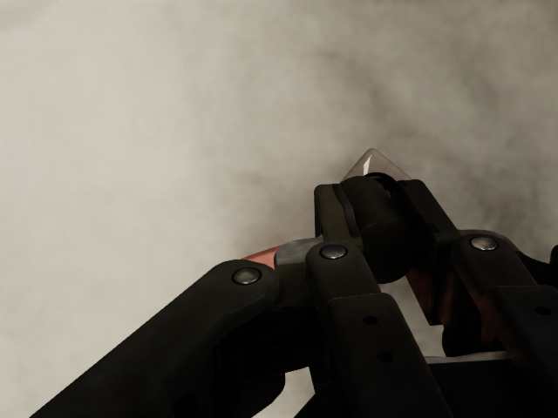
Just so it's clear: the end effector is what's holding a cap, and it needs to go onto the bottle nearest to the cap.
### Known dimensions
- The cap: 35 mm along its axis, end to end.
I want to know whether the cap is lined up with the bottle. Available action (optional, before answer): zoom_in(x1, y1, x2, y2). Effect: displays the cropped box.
zoom_in(280, 160, 420, 300)
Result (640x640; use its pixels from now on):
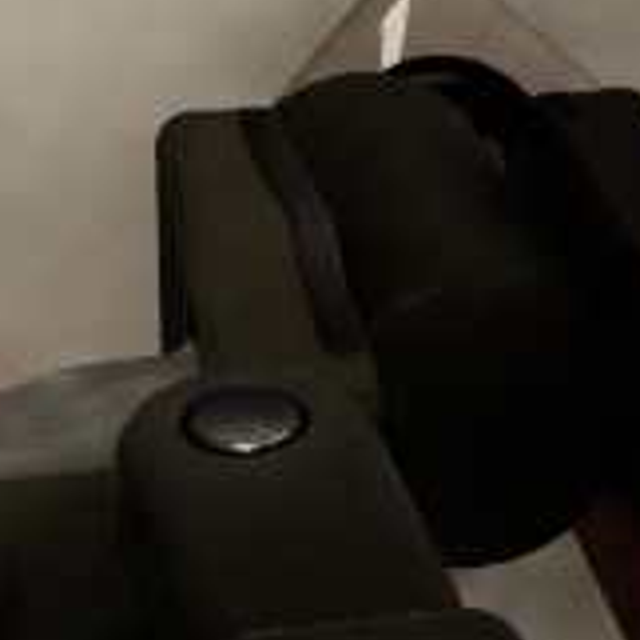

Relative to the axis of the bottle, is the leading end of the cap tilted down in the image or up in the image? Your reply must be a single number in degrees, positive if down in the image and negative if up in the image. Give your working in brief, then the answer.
Leading end at (357, 198)
30 mm back along its center line: (455, 391)
If it were straight, that would be at (369, 200)
The difference has a component of 192.0 px down in the image
At about 18.93 px/mm, that's 192.0 / 18.93 = 10.1 mm
Its rear end leans asin(10.1 / 30) = 20° that way, so its leading end points up in the image
Final answer: -20

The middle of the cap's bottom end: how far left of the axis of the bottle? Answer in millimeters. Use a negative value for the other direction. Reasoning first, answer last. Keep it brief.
Leading end at (357, 198), bottle at (463, 171)
Gap along the axis ≈ 11.7 mm
Pushed straight on, it lands at (353, 198)
Its miss has a component of 109.5 px left
Scale that way ≈ 15.11 px/mm
Offset = 109.5 / 15.11 = 7.2 mm
Final answer: 7.2

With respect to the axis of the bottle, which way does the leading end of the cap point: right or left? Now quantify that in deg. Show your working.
Leading end at (357, 198)
30 mm back along its center line: (455, 391)
If it were straight, that would be at (369, 200)
The difference has a component of 87.8 px right
At about 18.99 px/mm, that's 87.8 / 18.99 = 4.6 mm
Its rear end leans asin(4.6 / 30) = 9° that way, so its leading end points left
Final answer: 9° left

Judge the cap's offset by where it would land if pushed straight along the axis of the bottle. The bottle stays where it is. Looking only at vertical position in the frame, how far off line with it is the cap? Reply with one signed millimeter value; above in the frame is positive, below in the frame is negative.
-1.8 mm

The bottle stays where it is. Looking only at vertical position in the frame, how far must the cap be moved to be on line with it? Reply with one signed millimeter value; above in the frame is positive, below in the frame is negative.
+1.8 mm

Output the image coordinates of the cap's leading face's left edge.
(224, 206)

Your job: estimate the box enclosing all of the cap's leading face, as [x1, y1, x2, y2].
[224, 70, 489, 323]

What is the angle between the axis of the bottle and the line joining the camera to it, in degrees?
3

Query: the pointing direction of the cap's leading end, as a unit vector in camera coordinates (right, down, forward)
[-0.06, -0.35, 0.94]

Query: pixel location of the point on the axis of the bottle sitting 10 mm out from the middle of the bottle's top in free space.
(472, 170)

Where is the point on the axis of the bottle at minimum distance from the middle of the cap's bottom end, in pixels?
(473, 170)
